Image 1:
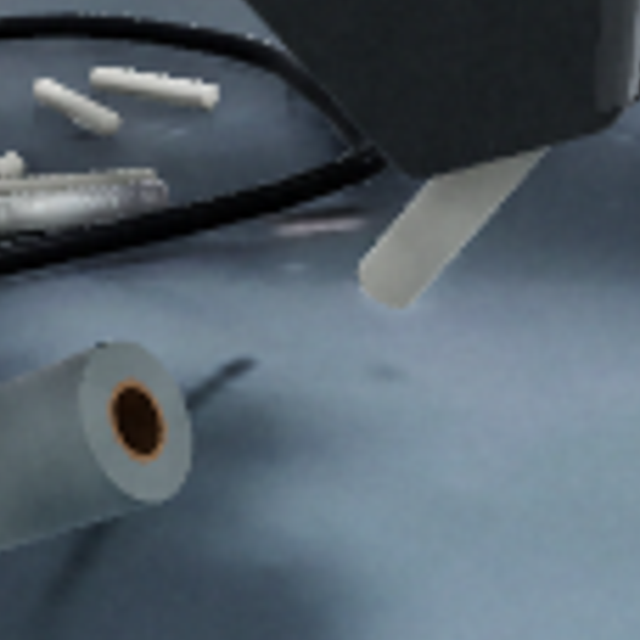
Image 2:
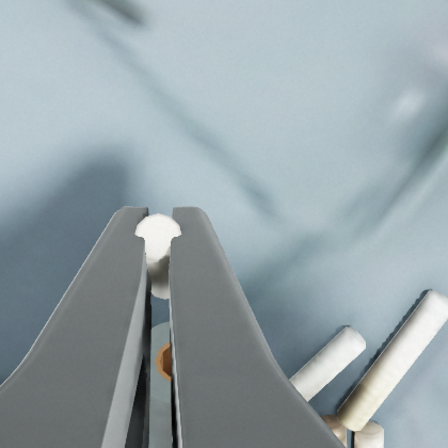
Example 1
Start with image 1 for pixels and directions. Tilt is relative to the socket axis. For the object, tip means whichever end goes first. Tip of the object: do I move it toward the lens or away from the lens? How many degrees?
Toward the lens, 4.4°
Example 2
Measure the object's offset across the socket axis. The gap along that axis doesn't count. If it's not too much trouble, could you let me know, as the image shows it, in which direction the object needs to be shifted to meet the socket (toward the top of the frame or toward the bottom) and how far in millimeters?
Toward the bottom of the frame, 3.1 mm
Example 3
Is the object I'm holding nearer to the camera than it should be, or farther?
It's farther than it should be.
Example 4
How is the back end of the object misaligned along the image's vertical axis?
Tilted up
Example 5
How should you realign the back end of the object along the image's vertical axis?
Tilt it down
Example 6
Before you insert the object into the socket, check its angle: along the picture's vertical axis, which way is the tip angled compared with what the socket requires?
Down
